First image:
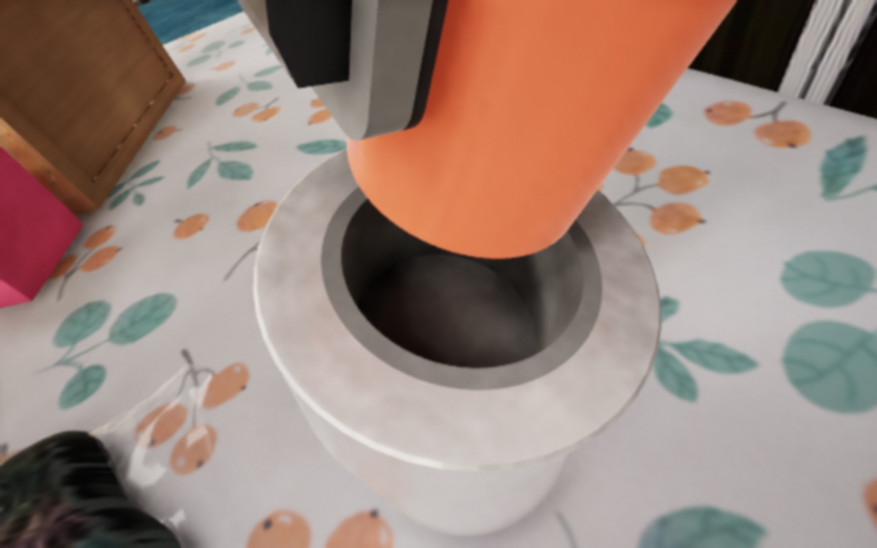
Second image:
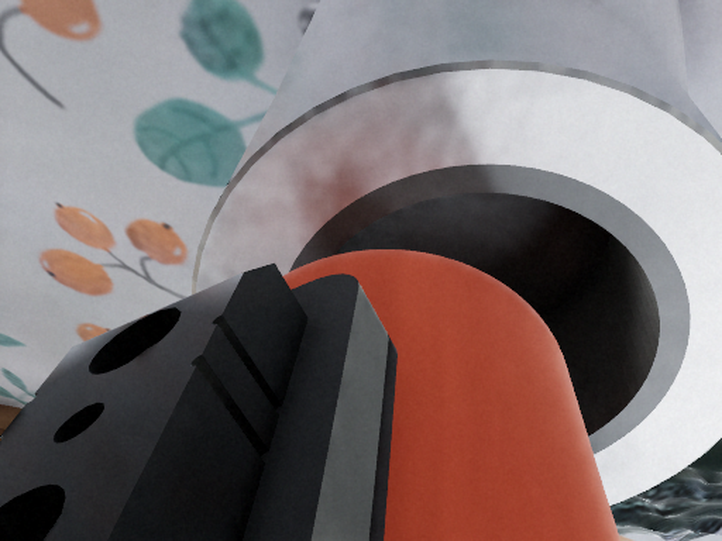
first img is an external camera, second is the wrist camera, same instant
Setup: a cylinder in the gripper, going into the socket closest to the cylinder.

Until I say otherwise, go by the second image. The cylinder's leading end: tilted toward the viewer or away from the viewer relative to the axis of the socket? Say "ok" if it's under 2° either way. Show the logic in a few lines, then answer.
If it were straight, the cylinder would be seen about 45° from end-on
It's seen about 38° from end-on
Its tail end leans 45 - 38 = 7° toward the viewer, so its leading end points away from the viewer
Answer: away
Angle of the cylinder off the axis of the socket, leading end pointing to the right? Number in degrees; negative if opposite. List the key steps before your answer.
Leading end at [385, 404]
10 mm back along its center line: [381, 459]
If it were straight, that would be at [379, 467]
The difference has a component of 1.8 px to the right
At about 8.83 px/mm, that's 1.8 / 8.83 = 0.2 mm
Its tail end leans asin(0.2 / 10) = 1° that way, so its leading end points to the left
Answer: -1
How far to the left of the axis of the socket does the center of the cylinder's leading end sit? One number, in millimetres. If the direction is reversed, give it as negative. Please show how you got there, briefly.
Leading end at [385, 404], socket at [474, 347]
Gap along the axis ≈ 12.0 mm
Pushed straight in, it lands at [391, 343]
Its miss has a component of 83.0 px to the left
Scale that way ≈ 7.29 px/mm
Offset = 83.0 / 7.29 = 11.4 mm
Answer: 11.4
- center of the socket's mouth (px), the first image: [464, 253]
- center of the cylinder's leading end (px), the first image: [464, 167]
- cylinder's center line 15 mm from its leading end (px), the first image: [490, 96]
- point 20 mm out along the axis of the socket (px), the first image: [483, 176]
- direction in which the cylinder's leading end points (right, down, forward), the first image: [-0.22, 0.55, 0.80]
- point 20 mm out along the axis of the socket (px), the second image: [480, 460]
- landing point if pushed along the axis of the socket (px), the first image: [456, 210]
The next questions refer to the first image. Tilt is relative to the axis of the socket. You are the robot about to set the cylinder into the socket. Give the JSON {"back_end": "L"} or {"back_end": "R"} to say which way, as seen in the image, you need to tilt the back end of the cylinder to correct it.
{"back_end": "L"}
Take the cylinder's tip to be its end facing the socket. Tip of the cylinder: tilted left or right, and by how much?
Left by 7°
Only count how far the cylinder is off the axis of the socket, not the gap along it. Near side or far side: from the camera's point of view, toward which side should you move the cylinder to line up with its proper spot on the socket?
Near side
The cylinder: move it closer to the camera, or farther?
Closer
